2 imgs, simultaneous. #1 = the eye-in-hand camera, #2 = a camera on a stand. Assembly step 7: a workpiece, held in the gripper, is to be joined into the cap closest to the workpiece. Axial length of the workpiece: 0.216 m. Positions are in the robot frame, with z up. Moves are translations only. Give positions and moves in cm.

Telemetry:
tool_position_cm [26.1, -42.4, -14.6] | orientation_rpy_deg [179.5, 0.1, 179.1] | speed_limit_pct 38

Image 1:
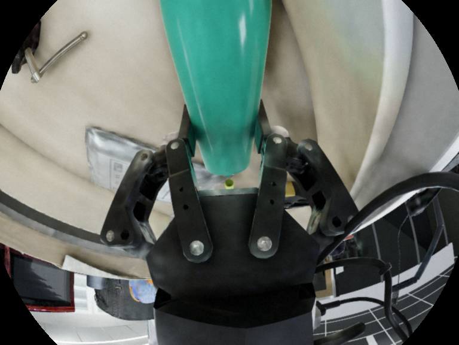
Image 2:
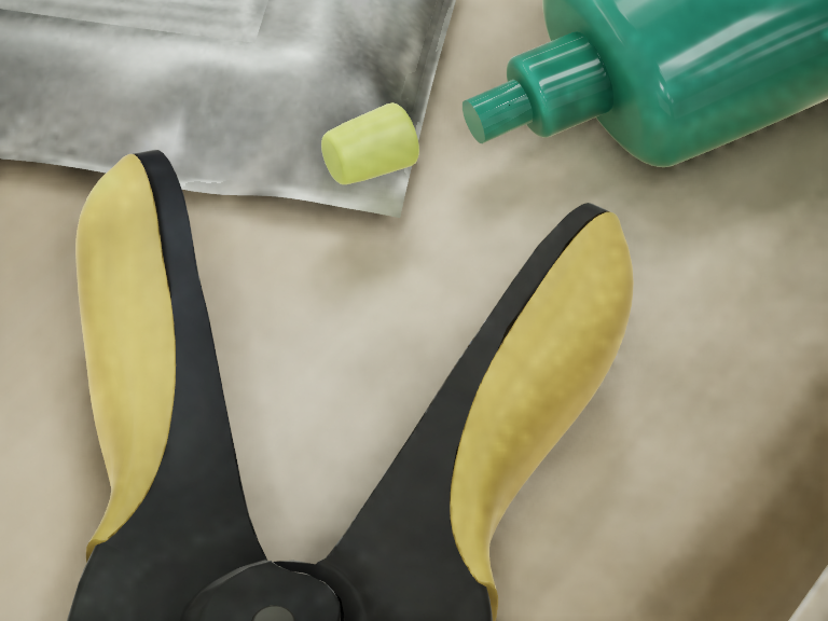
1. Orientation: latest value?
[179.5, 0.1, 179.1]

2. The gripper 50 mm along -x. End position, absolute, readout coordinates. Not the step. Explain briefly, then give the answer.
Now at [26.1, -42.4, -14.6]
Move by [-5.0, 0.0, 0.0]
x: 26.1 - 5.0 = 21.1
y: -42.4 + 0.0 = -42.4
z: -14.6 + 0.0 = -14.6
Final answer: [21.1, -42.4, -14.6]
